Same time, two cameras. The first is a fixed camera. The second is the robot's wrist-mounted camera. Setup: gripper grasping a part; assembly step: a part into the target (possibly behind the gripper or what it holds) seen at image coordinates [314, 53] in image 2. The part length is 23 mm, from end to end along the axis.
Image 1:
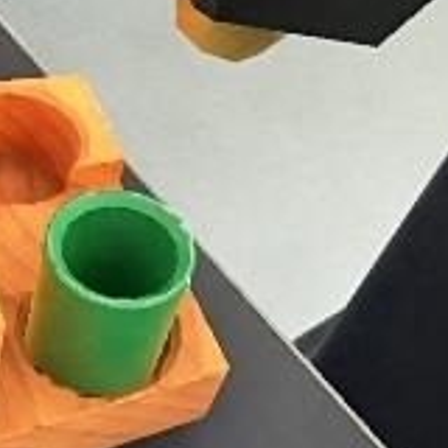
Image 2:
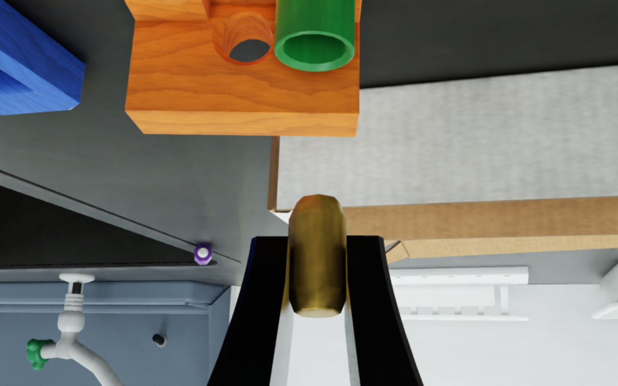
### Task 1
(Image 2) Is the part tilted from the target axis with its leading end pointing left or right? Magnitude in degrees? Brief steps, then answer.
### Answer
Leading end at [318, 201]
20 mm back along its center line: [317, 298]
If it were straight, that would be at [316, 300]
The difference has a component of 1.2 px right
At about 5.18 px/mm, that's 1.2 / 5.18 = 0.2 mm
Its tail end leans asin(0.2 / 20) = 1° that way, so its leading end points left
So: Left, 1°

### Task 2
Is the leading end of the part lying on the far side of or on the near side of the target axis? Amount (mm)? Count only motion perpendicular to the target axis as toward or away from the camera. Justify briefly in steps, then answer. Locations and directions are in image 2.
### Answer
Image 2: leading end at [318, 201], target at [314, 53]
Image 1: leading end at [216, 32], target at [122, 245]
Let g be the gap along the axis, d the offset away from image 2's camera, and s the offset to the right in image 2
s ≈ 1.7 mm
In image 2 it looks 29.5 mm out along the axis: 0.88 g + 0.48 d = 29.5
In image 1 it looks 2.6 mm across the axis (right is positive): -0.84 d + 0.54 s = 2.6
Solving: g = 34.6 mm, d = -2.0 mm
So: Near side, 2.0 mm

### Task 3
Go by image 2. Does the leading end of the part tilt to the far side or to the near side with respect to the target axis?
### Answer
Far side

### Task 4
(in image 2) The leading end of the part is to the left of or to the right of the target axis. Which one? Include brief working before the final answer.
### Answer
Leading end at [318, 201], target at [314, 53]
Gap along the axis ≈ 34.8 mm
Pushed straight in, it lands at [321, 49]
Its miss has a component of 7.5 px right
Scale that way ≈ 4.5 px/mm
Offset = 7.5 / 4.5 = 1.7 mm
So: Right
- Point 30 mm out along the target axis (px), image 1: [178, 59]
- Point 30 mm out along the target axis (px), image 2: [310, 182]
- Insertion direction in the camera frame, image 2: [0.03, -0.96, 0.26]
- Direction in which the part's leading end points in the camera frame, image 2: [0.01, -0.91, 0.40]
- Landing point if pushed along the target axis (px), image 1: [143, 253]
